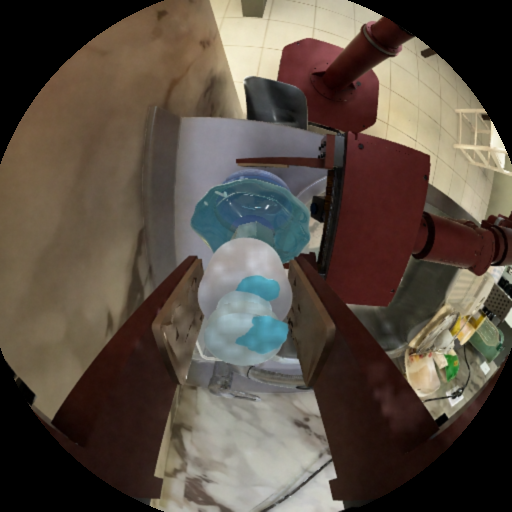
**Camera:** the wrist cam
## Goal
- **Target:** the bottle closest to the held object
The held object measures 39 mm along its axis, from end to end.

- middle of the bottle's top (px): (252, 260)
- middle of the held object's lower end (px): (245, 273)
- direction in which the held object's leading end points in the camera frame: [-0.03, -0.36, 0.93]
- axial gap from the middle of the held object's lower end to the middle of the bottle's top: 12 mm
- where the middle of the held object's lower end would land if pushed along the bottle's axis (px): (247, 260)
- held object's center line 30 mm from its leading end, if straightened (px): (240, 330)

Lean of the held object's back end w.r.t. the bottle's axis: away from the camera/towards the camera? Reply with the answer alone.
towards

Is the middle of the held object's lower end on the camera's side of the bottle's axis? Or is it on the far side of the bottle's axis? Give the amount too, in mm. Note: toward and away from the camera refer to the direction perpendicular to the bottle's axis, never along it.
0 mm
